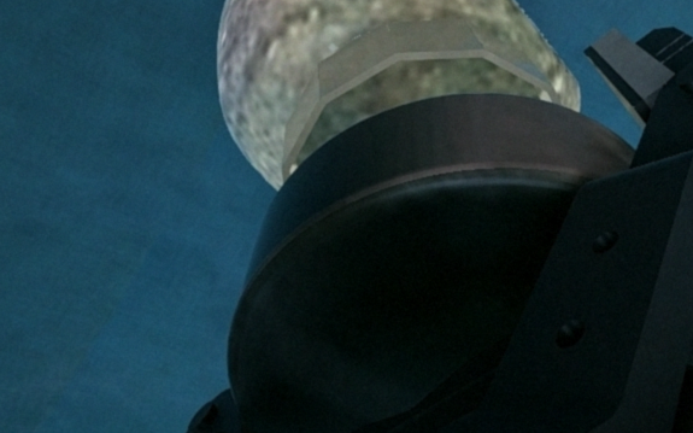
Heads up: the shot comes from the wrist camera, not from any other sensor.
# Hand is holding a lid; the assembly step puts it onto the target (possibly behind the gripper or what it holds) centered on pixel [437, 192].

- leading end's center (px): (466, 276)
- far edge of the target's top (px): (470, 296)
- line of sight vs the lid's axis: 43°
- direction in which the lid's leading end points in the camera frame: [-0.06, -0.51, 0.85]
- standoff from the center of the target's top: 24 mm
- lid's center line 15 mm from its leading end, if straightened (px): (489, 349)
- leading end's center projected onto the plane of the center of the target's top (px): (439, 192)
